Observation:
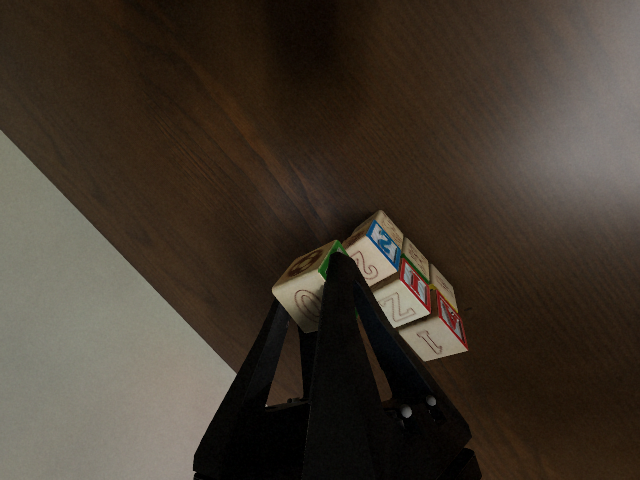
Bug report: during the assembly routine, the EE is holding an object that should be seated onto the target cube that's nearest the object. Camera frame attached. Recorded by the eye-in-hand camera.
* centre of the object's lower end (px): (330, 269)

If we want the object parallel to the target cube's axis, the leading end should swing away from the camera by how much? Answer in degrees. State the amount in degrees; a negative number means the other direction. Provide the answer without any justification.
+2

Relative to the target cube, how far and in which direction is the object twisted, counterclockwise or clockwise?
It's twisted 10° clockwise.

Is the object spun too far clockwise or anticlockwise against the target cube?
clockwise
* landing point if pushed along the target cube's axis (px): (340, 254)

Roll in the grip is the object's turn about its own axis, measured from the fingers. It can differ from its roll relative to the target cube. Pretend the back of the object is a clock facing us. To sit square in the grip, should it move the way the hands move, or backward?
It should move backward, 2°.

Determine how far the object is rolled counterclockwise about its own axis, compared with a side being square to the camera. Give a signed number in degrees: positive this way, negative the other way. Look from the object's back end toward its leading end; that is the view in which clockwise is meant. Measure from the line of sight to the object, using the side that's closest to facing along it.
-33
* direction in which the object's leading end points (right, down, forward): [0.34, -0.45, 0.83]
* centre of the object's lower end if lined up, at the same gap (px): (355, 282)

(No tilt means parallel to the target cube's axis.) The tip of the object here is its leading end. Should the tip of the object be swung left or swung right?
It should be swung right.

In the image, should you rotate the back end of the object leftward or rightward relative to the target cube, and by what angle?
Leftward, 3°

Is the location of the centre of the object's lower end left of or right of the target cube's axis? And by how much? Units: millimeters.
left, 16 mm

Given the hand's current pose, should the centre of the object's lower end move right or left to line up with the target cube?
right
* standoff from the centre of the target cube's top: 19 mm
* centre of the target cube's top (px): (362, 265)
